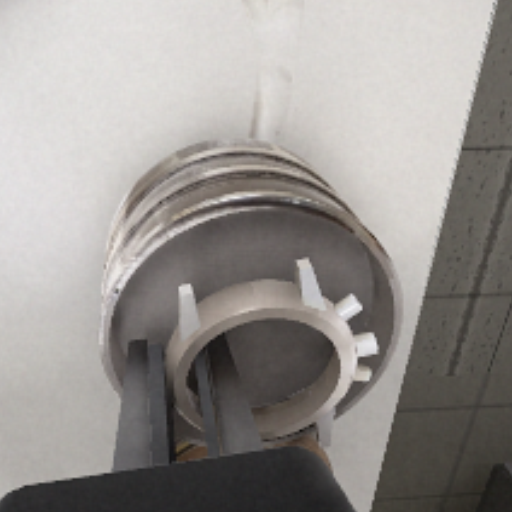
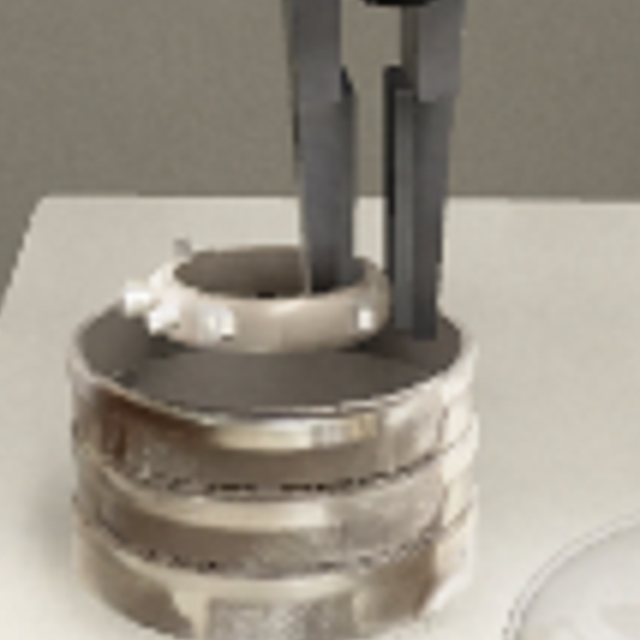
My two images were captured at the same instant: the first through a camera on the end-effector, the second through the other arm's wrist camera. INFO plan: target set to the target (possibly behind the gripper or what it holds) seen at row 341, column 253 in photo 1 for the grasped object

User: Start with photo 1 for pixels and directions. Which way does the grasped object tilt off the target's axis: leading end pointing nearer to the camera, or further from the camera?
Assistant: nearer
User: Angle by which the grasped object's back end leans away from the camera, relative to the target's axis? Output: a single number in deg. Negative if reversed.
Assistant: 4
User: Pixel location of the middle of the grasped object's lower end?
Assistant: x=256, y=351
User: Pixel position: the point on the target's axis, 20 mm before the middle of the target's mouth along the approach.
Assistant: x=271, y=404
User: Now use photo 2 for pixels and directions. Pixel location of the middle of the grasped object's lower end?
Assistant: x=270, y=323
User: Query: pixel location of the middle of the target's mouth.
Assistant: x=270, y=341
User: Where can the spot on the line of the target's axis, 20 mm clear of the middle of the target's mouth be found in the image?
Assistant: x=270, y=227
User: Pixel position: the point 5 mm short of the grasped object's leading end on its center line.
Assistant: x=270, y=295
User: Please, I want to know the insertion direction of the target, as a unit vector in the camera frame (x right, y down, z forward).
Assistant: [0.01, 0.96, 0.29]
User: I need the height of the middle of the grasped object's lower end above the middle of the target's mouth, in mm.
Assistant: 3 mm
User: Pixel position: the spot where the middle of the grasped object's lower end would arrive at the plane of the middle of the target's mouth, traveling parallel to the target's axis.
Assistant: x=270, y=340
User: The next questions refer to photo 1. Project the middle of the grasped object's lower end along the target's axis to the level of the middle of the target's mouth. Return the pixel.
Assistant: x=253, y=343
